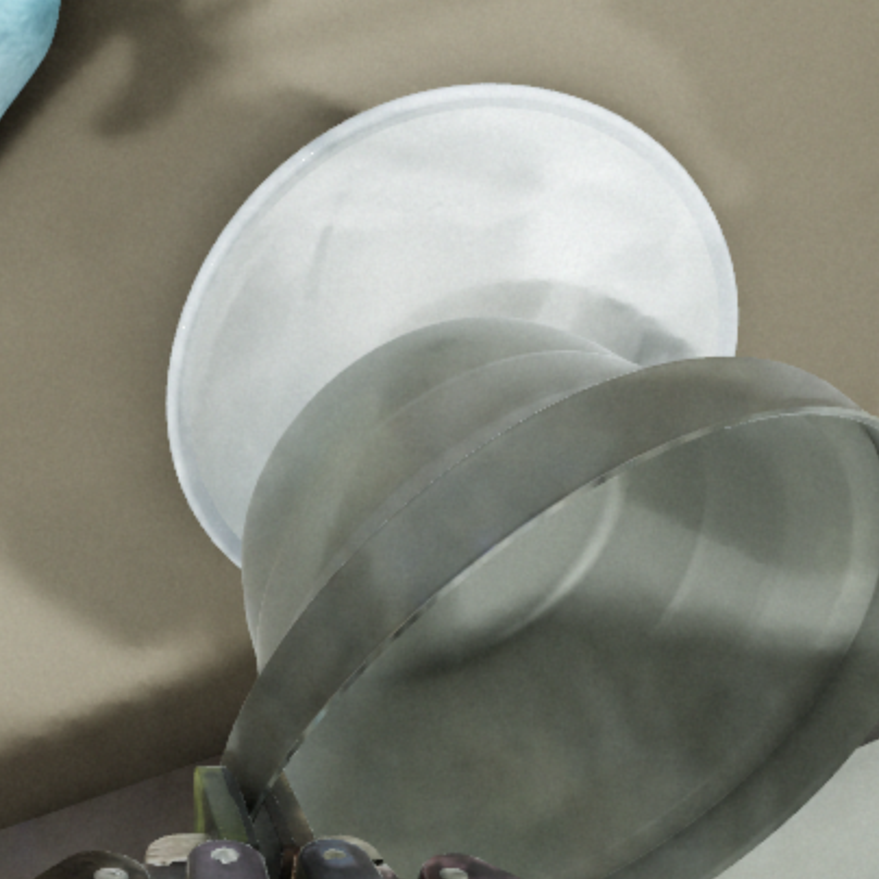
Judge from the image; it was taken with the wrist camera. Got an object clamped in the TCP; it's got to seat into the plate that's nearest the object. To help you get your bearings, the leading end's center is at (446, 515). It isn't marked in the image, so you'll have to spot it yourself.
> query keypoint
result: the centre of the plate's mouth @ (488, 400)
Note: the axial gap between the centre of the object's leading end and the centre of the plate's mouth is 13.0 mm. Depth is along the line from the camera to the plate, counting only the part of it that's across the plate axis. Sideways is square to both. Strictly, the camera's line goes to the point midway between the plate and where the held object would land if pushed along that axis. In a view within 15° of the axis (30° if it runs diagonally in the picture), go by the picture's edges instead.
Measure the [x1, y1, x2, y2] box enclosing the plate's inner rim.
[184, 100, 730, 609]
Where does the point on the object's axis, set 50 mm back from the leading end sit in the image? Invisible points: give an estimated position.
(523, 616)
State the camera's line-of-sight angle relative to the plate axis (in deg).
43 degrees
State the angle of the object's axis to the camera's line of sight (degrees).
46 degrees
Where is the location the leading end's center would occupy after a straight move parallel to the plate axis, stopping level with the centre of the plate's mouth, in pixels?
(432, 490)
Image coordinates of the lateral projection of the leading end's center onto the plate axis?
(505, 424)
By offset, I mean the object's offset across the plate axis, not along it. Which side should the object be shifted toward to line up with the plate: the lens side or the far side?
the lens side
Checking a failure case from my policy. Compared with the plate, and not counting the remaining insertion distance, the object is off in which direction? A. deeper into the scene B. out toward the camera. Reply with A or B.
A
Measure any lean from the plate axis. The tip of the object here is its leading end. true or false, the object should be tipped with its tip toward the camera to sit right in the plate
true
